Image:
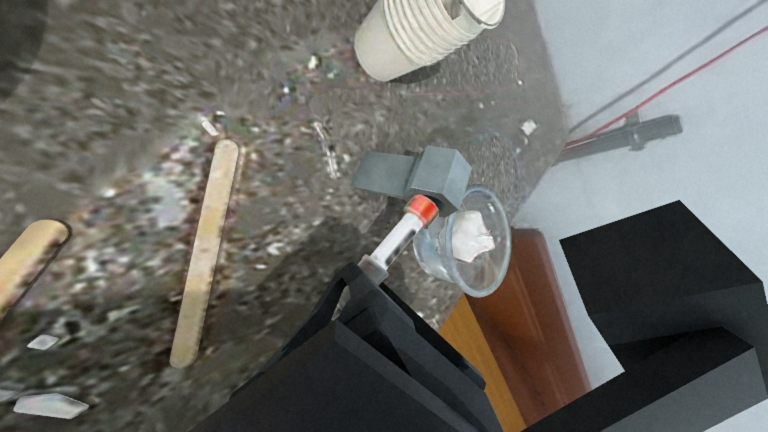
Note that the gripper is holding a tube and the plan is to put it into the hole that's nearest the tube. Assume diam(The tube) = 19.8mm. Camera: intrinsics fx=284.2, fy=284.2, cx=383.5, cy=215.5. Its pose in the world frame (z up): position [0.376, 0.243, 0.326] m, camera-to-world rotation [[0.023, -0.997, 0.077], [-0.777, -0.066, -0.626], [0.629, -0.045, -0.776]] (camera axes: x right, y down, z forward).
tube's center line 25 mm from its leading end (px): (403, 233)
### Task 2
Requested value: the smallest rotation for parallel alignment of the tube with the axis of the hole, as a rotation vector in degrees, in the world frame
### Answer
[6, 14, 12]
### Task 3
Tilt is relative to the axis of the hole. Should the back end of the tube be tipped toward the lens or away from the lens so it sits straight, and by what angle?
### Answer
Toward the lens, 3°
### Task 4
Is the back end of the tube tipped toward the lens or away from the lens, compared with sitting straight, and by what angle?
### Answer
Away from the lens, 3°
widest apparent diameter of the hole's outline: 34 px
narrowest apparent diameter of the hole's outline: 14 px
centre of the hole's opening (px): (429, 203)
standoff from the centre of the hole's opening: 4.1 mm
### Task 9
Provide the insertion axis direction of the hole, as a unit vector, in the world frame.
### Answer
[0.90, -0.43, 0.00]
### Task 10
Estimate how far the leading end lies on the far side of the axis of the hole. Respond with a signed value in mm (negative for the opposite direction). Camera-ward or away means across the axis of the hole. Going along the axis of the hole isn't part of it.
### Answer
-7.6
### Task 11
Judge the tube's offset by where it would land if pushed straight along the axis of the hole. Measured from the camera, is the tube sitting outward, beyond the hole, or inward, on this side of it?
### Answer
Inward
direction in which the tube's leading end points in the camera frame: [0.64, -0.73, 0.23]
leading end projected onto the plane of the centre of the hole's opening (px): (429, 198)
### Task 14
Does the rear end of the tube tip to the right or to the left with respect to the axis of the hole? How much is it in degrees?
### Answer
19 degrees left
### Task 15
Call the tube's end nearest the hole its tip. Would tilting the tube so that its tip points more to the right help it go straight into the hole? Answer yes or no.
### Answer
no
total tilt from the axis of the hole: 19 degrees
